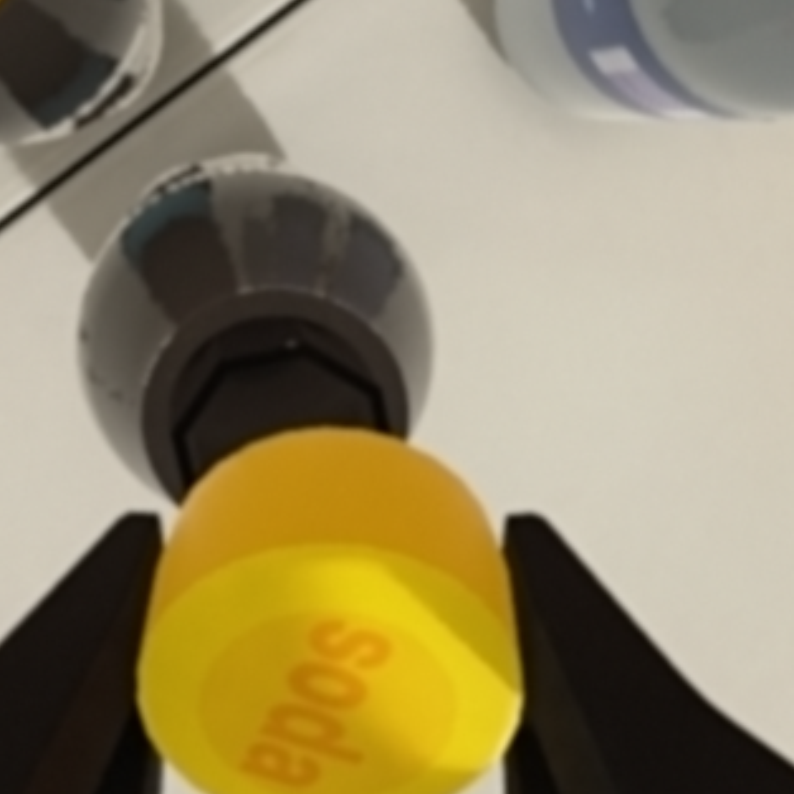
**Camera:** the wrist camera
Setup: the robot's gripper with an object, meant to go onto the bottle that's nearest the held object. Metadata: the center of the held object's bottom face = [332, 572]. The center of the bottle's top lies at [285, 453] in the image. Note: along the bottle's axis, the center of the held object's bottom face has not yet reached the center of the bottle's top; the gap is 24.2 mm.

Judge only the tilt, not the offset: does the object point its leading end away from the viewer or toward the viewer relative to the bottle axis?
Toward
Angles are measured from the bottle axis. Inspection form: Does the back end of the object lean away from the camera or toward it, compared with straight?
The back end leans 11° away from the camera.
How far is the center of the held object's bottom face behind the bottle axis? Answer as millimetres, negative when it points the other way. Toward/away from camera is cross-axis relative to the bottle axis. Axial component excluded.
+4.9
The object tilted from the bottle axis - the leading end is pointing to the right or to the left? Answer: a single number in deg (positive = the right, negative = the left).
+10
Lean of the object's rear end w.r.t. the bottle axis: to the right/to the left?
Left
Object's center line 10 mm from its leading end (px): [331, 641]
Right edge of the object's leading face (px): [497, 537]
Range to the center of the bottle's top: 13.6 cm
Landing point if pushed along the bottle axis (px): [308, 494]
